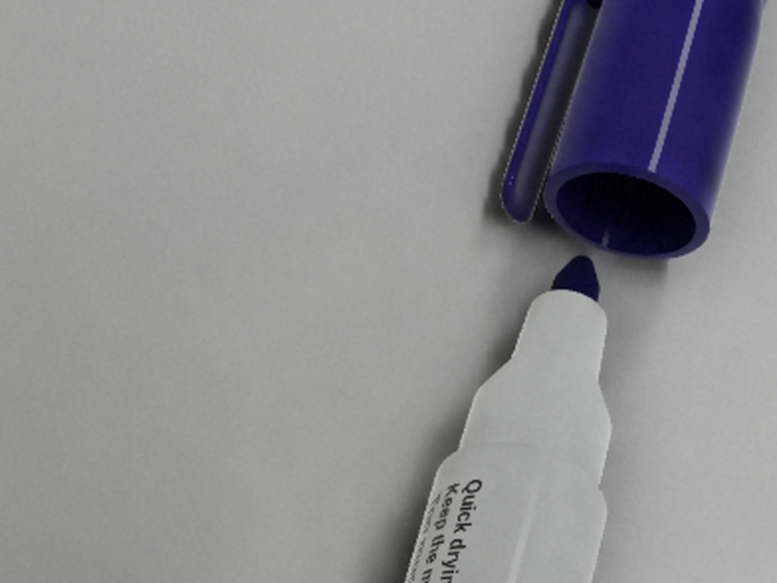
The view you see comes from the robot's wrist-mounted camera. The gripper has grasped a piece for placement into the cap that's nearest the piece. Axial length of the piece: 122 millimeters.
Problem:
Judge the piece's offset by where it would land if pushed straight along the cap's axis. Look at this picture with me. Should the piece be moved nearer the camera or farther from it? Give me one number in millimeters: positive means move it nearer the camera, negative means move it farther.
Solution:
+2.5 mm
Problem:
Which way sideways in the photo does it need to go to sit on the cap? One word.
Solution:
right
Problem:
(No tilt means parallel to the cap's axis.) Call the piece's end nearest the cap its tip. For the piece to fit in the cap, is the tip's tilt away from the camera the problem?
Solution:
Yes
